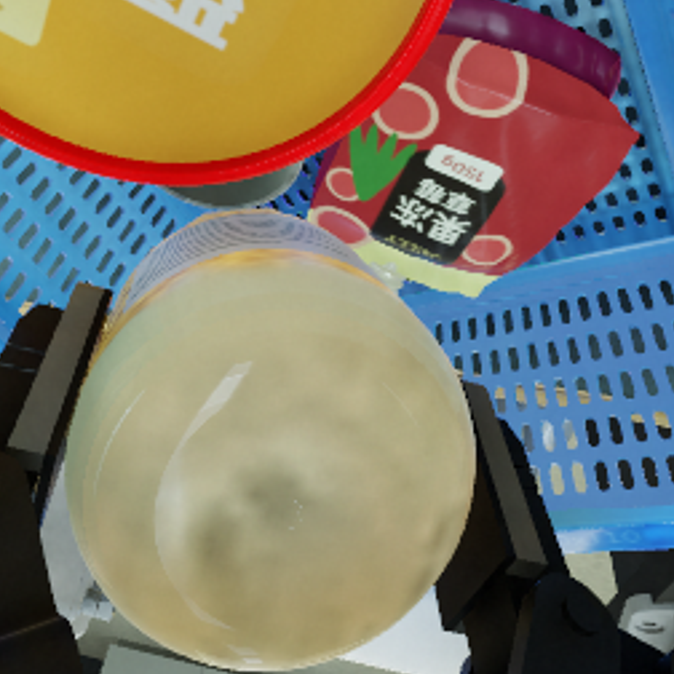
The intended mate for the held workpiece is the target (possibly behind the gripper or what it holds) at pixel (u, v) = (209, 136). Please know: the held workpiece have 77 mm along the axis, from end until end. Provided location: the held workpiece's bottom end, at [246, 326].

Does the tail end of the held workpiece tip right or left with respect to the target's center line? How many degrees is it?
Right, 6°
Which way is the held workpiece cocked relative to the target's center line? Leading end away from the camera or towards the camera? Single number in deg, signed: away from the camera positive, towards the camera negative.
+35
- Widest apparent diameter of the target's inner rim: 182 px
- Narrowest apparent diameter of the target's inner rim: 143 px
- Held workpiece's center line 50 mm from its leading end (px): [265, 421]
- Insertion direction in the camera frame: [0.20, -0.61, 0.77]
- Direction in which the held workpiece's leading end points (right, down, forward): [-0.10, -0.13, 0.99]
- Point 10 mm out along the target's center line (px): [201, 152]
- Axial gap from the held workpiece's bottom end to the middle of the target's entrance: 79.7 mm
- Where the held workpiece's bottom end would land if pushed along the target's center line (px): [296, 149]
